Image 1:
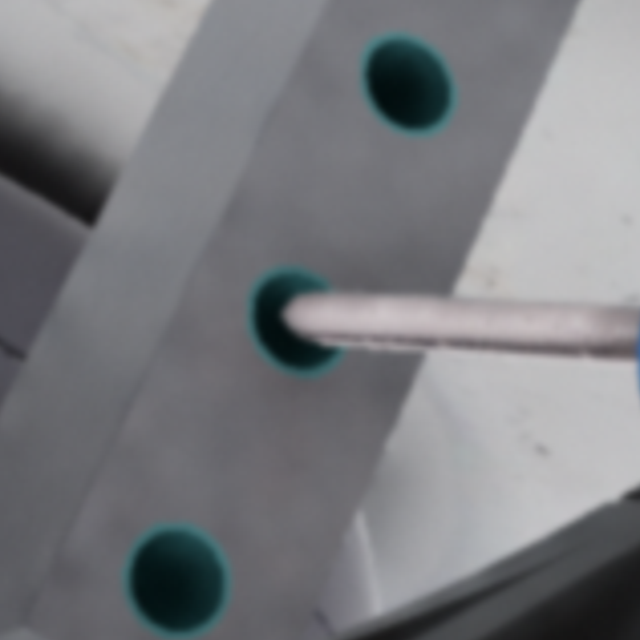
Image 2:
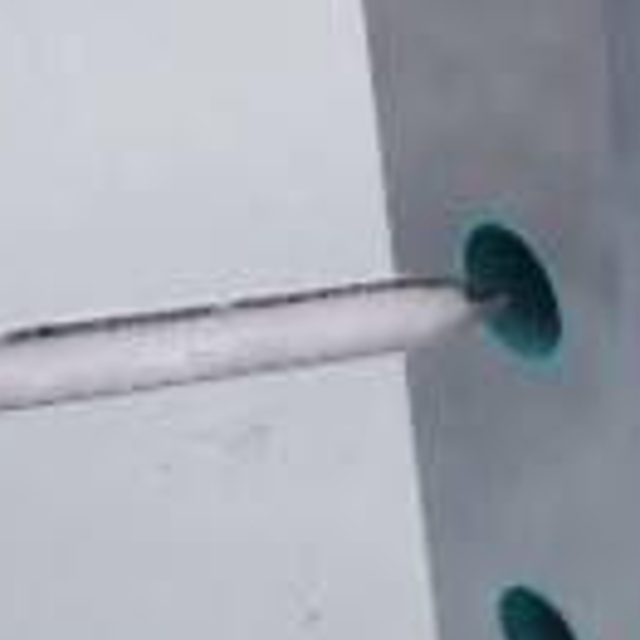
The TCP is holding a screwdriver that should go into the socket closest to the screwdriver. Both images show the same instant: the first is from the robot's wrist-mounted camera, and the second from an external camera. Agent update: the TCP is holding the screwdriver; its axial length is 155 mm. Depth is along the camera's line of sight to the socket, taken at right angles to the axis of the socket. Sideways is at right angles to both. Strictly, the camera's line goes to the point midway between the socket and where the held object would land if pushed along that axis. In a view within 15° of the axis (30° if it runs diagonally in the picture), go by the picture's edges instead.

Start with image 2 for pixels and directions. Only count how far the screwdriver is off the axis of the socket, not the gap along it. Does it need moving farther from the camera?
Yes.

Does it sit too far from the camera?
No.

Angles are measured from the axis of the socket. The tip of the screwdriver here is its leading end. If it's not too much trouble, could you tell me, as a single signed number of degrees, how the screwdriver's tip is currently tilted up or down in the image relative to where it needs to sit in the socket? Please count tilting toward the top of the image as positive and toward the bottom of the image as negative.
-14.3°
